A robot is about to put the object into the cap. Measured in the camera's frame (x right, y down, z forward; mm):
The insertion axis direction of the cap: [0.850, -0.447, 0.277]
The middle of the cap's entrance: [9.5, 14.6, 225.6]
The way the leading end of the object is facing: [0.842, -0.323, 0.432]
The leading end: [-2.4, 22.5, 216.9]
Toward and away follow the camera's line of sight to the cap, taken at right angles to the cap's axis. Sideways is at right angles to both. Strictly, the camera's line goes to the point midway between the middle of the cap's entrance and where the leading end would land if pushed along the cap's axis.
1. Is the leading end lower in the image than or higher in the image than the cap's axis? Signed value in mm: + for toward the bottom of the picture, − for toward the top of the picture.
2
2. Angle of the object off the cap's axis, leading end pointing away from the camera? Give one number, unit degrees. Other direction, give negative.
10.2
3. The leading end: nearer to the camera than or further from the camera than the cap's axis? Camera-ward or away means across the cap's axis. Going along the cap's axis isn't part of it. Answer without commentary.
Nearer
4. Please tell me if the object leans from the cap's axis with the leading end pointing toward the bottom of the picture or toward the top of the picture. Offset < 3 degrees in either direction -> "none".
Down
